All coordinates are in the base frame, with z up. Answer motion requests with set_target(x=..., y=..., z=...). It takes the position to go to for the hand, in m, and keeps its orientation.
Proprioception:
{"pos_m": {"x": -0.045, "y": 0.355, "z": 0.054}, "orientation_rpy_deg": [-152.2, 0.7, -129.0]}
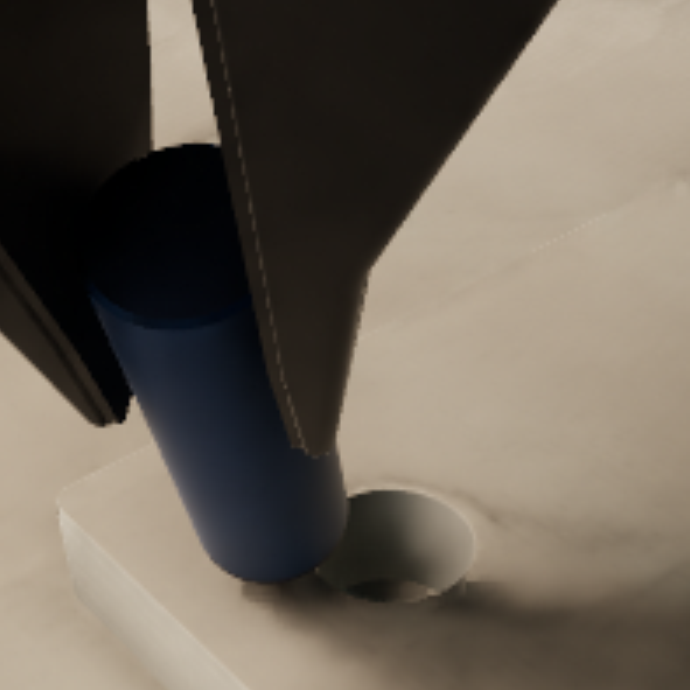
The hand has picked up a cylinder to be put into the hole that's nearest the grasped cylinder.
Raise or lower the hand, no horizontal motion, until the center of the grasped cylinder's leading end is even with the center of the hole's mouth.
set_target(x=-0.045, y=0.355, z=0.048)
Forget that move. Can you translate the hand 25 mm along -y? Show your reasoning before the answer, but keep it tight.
Now at {"x": -0.045, "y": 0.355, "z": 0.054}
Move by {"x": 0.000, "y": -0.025, "z": 0.000}
x: -0.045 + 0.000 = -0.045
y: 0.355 - 0.025 = 0.330
z: 0.054 + 0.000 = 0.054
Final answer: set_target(x=-0.045, y=0.330, z=0.054)
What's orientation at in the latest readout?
[-152.2, 0.7, -129.0]
